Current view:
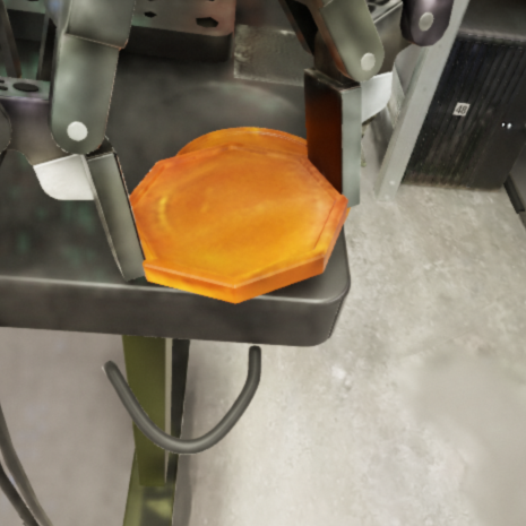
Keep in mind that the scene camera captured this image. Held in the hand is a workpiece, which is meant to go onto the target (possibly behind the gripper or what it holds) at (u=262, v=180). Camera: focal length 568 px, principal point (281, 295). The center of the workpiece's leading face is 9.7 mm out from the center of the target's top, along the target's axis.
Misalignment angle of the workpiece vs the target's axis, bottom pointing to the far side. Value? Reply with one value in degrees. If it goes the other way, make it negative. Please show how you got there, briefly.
If it were straight, the workpiece would be seen about 47° from end-on
It's seen about 49° from end-on
Its rear end leans 49 - 47 = 2° to the far side, so its bottom points to the near side
Final answer: -2
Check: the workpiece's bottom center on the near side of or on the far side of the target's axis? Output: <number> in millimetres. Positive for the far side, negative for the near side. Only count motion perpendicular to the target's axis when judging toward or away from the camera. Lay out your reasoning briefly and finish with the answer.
Bottom at (234, 221), target at (262, 180)
Gap along the axis ≈ 9.7 mm
Pushed straight on, it lands at (232, 244)
Its miss has a component of 66.9 px to the near side
Scale that way ≈ 1.95 px/mm
Offset = 66.9 / 1.95 = 34.3 mm
Final answer: -34.3
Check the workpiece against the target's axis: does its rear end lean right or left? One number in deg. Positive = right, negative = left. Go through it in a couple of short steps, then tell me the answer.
Bottom at (234, 221)
10 mm back along its center line: (232, 196)
If it were straight, that would be at (237, 196)
The difference has a component of 5.2 px left
At about 3.41 px/mm, that's 5.2 / 3.41 = 1.5 mm
Its rear end leans asin(1.5 / 10) = 9° that way, so its bottom points right
Final answer: -9
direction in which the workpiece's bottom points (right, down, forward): [0.01, 0.66, 0.75]
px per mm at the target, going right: 2.8
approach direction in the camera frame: [-0.14, 0.64, 0.75]
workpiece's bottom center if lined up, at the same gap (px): (265, 158)
